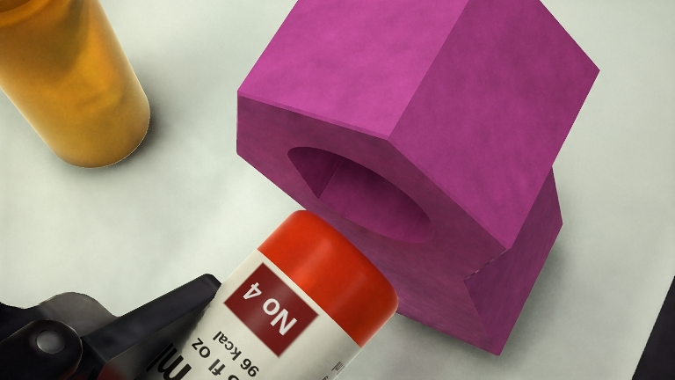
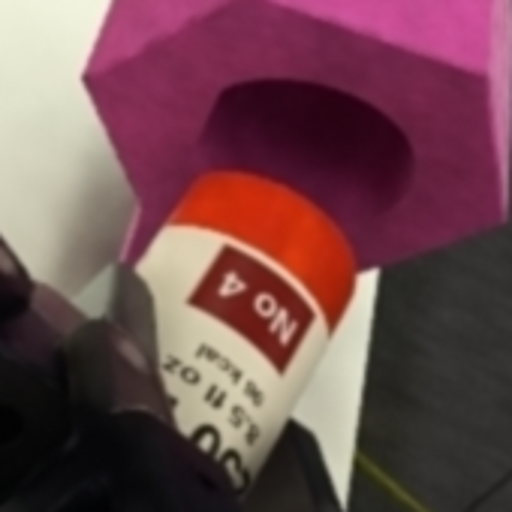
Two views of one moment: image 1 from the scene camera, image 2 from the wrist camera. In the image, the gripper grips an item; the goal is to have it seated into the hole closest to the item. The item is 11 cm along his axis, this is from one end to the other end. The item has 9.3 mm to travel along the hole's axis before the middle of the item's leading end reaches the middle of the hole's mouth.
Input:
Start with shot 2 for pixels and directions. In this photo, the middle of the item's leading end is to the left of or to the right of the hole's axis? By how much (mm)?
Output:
Left, 1.9 mm

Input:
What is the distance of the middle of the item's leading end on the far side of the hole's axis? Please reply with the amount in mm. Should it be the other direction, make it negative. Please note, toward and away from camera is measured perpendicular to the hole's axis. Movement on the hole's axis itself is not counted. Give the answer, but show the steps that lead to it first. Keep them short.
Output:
Shot 2: leading end at (270, 235), hole at (298, 157)
Shot 1: leading end at (352, 252), hole at (358, 196)
Let g be the gap along the axis, d the offset away from shot 2's camera, and s the offset to the right in shot 2
s ≈ -1.9 mm
In shot 2 it looks 13.4 mm out along the axis: 0.79 g + 0.61 d = 13.4
In shot 1 it looks 5.2 mm across the axis (right is positive): 0.67 d + 0.74 s = 5.2
Solving: g = 9.3 mm, d = 9.9 mm
Answer: 9.9

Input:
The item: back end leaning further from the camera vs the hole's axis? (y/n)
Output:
No

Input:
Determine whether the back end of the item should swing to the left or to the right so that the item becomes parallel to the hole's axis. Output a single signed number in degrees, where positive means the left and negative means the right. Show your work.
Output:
Leading end at (270, 235)
30 mm back along its center line: (183, 376)
If it were straight, that would be at (235, 398)
The difference has a component of 55.3 px to the left
At about 6.85 px/mm, that's 55.3 / 6.85 = 8.1 mm
Its back end leans asin(8.1 / 30) = 16° that way, so its leading end points to the right
Answer: -16

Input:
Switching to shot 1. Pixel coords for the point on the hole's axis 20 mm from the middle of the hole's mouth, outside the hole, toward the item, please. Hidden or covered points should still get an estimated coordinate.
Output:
(314, 273)

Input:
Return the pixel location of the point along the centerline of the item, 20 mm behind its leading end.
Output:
(292, 316)

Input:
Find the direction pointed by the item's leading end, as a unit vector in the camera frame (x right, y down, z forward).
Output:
[0.68, -0.72, 0.15]

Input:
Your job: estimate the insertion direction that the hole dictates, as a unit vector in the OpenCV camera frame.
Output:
[0.49, -0.82, 0.31]

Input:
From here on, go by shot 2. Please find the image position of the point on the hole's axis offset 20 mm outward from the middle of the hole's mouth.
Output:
(277, 260)

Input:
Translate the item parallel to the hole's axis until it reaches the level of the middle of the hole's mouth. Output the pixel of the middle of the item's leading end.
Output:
(279, 190)

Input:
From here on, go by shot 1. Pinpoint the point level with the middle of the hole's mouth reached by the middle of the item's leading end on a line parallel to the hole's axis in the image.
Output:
(371, 218)

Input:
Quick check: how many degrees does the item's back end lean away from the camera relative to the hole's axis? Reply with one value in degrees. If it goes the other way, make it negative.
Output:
9

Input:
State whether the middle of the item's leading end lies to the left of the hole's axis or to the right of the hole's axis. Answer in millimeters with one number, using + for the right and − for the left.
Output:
5.1

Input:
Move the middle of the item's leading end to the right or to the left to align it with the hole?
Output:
Left
